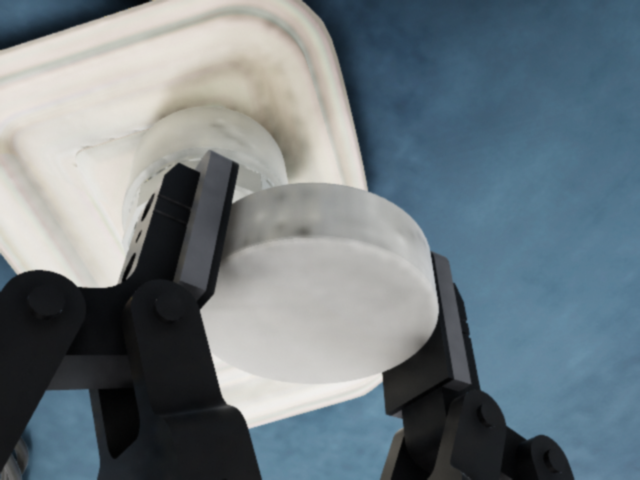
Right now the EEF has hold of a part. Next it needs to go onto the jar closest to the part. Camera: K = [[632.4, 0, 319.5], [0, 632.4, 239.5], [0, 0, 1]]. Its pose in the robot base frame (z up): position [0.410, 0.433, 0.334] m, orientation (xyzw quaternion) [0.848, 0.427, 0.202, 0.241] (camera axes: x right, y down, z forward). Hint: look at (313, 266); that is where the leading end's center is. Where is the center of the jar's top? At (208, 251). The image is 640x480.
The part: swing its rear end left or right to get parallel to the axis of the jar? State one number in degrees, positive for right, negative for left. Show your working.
Leading end at (313, 266)
10 mm back along its center line: (313, 300)
If it were straight, that would be at (319, 294)
The difference has a component of 6.2 px left
At about 4.51 px/mm, that's 6.2 / 4.51 = 1.4 mm
Its rear end leans asin(1.4 / 10) = 8° that way, so its leading end points right
Final answer: 8
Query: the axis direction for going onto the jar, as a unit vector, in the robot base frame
[0.00, 0.00, -1.00]
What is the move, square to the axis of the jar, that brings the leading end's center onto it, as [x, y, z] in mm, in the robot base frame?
[0.1, -31.5, 0.0]
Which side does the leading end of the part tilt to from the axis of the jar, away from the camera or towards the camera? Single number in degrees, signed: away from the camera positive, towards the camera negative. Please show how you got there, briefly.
If it were straight, the part would be seen about 39° from end-on
It's seen about 50° from end-on
Its rear end leans 50 - 39 = 11° away from the camera, so its leading end points towards the camera
Final answer: -11
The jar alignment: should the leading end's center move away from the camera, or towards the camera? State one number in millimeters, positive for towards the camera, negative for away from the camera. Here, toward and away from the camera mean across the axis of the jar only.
-17.3
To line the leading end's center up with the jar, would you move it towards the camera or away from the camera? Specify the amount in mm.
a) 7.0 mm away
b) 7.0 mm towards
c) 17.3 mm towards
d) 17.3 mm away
d
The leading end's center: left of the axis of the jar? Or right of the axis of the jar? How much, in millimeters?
right, 26.3 mm
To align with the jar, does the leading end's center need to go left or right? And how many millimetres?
left, 26.3 mm
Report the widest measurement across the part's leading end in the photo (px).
233 px
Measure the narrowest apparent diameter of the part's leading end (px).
150 px
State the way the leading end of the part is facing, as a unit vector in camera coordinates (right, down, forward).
[0.00, -0.74, 0.67]
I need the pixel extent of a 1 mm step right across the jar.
3.5
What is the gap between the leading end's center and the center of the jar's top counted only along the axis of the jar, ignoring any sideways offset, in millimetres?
33.0 mm
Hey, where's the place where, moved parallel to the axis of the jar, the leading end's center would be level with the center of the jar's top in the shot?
(298, 192)
